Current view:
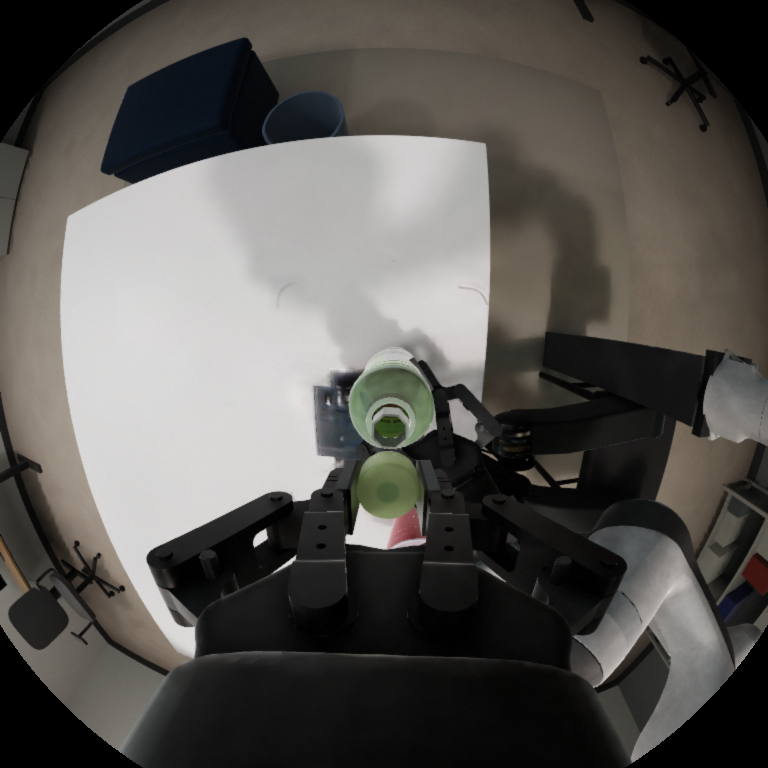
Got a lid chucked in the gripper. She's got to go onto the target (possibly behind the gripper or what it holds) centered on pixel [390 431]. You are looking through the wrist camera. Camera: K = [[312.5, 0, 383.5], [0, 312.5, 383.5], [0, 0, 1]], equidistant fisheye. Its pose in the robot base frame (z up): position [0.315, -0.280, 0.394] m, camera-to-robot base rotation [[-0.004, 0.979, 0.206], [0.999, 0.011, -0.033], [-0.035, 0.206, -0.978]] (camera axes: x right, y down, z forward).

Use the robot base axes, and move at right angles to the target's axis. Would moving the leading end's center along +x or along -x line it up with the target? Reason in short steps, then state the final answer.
Move right ≈ -0.2 mm, along [0.03, 1.00, 0.00]
Move to the far side ≈ -11.5 mm, along [1.00, -0.03, 0.00]
x: -0.2 × 0.03 + -11.5 × 1.0 = -11.5 mm
=> -x
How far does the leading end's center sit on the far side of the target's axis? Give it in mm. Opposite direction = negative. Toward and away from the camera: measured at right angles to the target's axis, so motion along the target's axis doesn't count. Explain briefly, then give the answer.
Leading end at (388,478), target at (390,431)
Gap along the axis ≈ 36.8 mm
Pushed straight on, it lands at (389,449)
Its miss has a component of 17.4 px to the far side
Scale that way ≈ 1.52 px/mm
Offset = 17.4 / 1.52 = 11.4 mm
=> 11.4
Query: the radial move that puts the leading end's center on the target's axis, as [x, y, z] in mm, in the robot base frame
[-11.5, 0.1, 0.0]
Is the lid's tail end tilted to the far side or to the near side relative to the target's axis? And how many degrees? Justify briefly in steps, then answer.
If it were straight, the lid would be seen about 29° from end-on
It's seen about 21° from end-on
Its tail end leans 29 - 21 = 8° to the near side, so its leading end points to the far side
=> near side, 8°
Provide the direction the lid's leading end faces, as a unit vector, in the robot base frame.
[0.13, -0.01, -0.99]
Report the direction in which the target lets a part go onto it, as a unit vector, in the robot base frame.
[0.00, 0.00, -1.00]
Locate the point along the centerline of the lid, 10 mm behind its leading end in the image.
(388,486)
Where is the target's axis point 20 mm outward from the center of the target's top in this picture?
(389,444)
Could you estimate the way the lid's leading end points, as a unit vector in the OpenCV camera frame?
[0.03, -0.07, 1.00]
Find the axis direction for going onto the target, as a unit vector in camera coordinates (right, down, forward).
[0.03, -0.21, 0.98]
